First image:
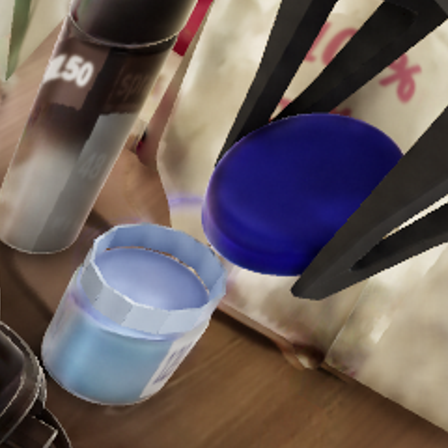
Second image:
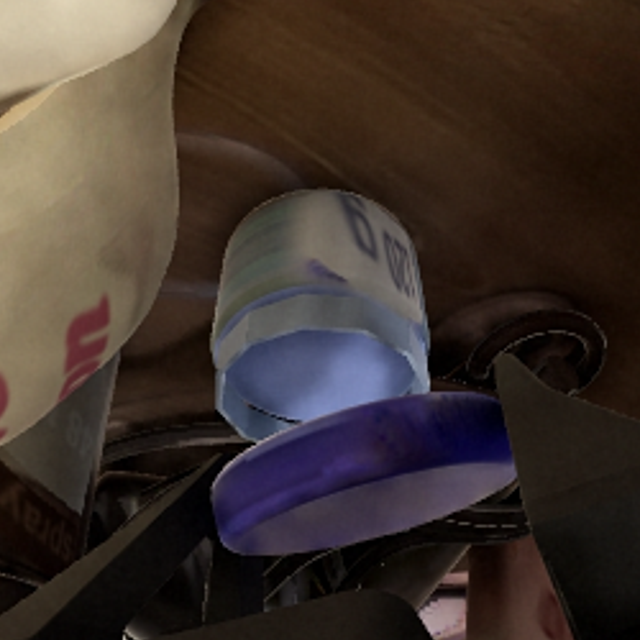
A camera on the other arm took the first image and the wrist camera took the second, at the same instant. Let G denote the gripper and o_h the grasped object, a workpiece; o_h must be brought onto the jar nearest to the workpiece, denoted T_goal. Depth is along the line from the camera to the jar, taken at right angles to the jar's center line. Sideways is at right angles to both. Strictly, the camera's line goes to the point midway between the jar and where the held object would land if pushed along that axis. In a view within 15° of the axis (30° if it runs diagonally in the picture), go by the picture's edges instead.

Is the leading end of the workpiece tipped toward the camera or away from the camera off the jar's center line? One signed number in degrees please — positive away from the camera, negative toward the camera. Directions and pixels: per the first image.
19

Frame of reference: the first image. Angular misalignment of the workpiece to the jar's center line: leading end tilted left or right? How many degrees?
Right, 11°

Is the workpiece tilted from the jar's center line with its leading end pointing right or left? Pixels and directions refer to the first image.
Right
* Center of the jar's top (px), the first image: x=158, y=266
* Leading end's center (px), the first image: x=295, y=210
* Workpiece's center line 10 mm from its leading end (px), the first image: x=304, y=188
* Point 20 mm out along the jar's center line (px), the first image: x=186, y=220
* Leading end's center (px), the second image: x=362, y=448
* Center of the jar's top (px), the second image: x=320, y=398
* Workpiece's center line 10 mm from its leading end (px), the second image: x=374, y=498
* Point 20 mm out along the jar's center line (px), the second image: x=320, y=466
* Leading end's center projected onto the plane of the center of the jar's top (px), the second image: x=357, y=317
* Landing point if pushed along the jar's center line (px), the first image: x=235, y=293

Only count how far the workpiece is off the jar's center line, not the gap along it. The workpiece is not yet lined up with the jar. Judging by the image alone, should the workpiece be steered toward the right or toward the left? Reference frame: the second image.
Toward the left
